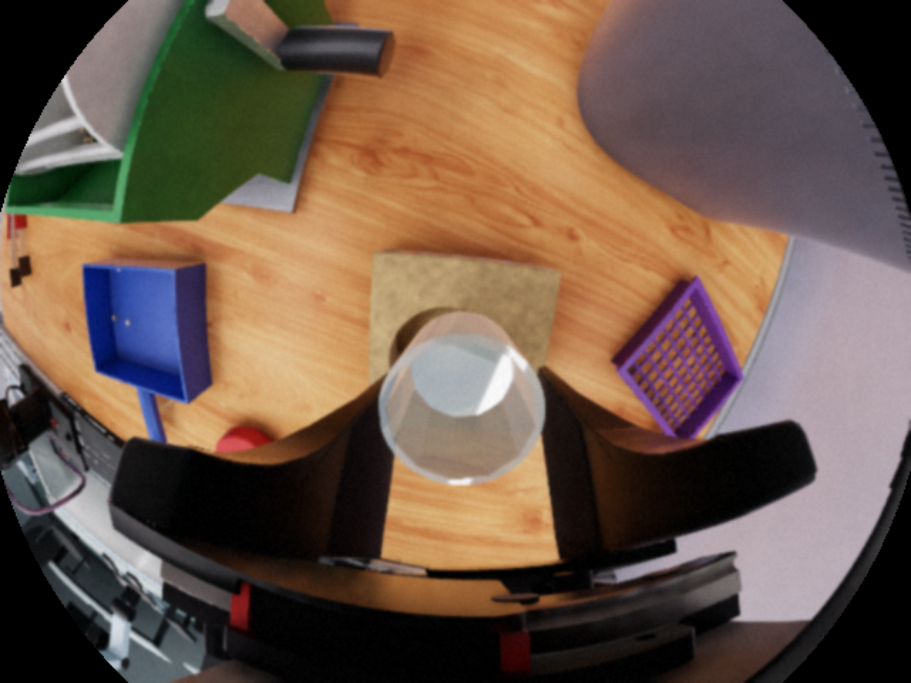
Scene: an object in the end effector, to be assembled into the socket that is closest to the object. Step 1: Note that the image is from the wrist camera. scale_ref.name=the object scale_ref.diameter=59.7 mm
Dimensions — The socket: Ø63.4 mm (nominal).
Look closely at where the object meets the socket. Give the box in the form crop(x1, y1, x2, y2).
crop(280, 230, 560, 510)
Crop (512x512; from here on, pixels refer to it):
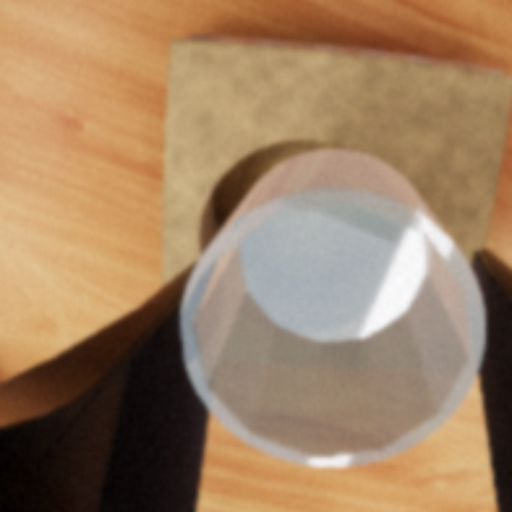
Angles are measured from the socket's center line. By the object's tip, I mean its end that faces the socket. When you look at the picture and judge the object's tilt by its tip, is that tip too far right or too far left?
The tip is too far right.
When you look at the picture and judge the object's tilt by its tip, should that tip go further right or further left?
The tip should go further left.
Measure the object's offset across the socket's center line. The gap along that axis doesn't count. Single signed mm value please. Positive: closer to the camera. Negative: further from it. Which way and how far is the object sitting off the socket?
-1.7
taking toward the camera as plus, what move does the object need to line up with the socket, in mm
+1.7 mm
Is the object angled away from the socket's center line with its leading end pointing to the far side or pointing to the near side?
far side
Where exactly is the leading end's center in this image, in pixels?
[333, 249]
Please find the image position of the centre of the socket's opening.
[303, 242]
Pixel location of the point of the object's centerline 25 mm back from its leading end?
[333, 276]
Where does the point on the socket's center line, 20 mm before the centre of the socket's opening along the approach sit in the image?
[306, 269]
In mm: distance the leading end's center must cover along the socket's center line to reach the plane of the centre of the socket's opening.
5.0 mm
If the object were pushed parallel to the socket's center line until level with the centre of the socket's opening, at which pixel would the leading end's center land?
[331, 243]
